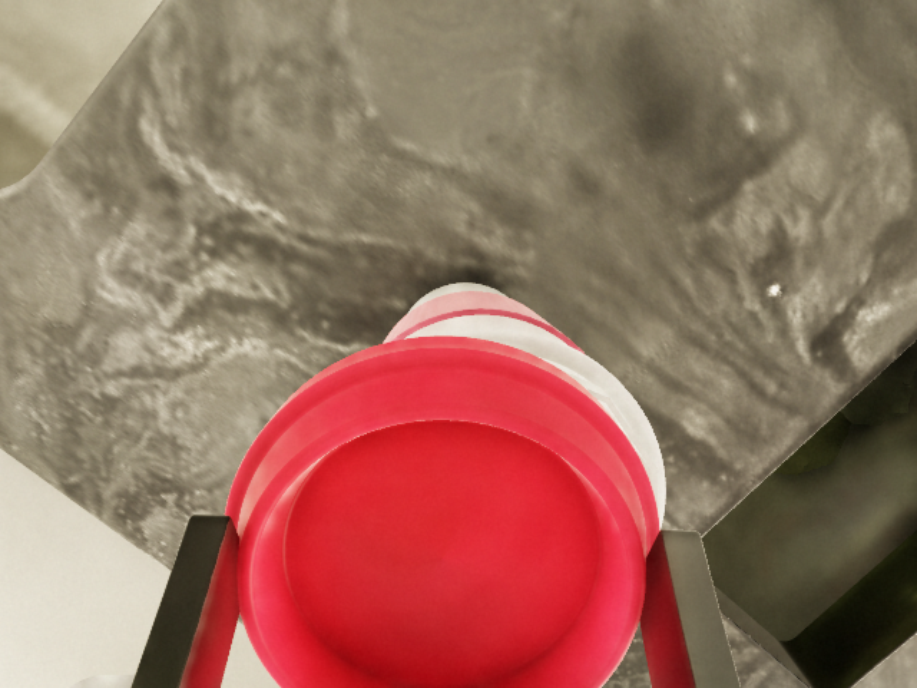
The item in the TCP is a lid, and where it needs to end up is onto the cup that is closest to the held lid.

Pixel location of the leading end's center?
(443, 528)

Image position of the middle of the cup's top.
(493, 524)

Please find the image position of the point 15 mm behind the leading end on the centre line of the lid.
(442, 570)

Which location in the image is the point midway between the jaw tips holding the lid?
(445, 503)

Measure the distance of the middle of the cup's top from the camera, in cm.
16.1 cm

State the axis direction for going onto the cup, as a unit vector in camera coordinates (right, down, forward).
[-0.03, -0.24, 0.97]

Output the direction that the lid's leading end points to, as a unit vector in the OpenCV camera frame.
[-0.01, -0.28, 0.96]

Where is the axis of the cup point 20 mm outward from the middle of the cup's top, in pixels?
(501, 573)

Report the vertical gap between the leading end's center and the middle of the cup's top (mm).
8.9

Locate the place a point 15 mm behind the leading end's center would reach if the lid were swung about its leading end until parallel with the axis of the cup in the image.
(443, 567)

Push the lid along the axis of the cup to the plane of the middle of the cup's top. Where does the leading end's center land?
(442, 509)

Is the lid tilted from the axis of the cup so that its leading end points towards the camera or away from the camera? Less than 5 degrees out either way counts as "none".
none

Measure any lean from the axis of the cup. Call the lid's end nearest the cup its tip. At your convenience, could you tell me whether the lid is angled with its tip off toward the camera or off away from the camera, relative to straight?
Toward

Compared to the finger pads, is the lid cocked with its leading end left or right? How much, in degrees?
0.1 degrees right

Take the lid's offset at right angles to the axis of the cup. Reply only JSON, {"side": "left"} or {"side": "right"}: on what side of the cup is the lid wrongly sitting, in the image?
{"side": "left"}

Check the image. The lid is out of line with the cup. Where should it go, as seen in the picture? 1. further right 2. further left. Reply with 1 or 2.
1

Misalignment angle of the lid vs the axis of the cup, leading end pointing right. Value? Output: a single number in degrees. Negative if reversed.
+1.2

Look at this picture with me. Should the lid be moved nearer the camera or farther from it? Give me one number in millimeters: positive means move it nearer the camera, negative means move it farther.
-5.2 mm

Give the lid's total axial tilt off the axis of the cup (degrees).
2.6
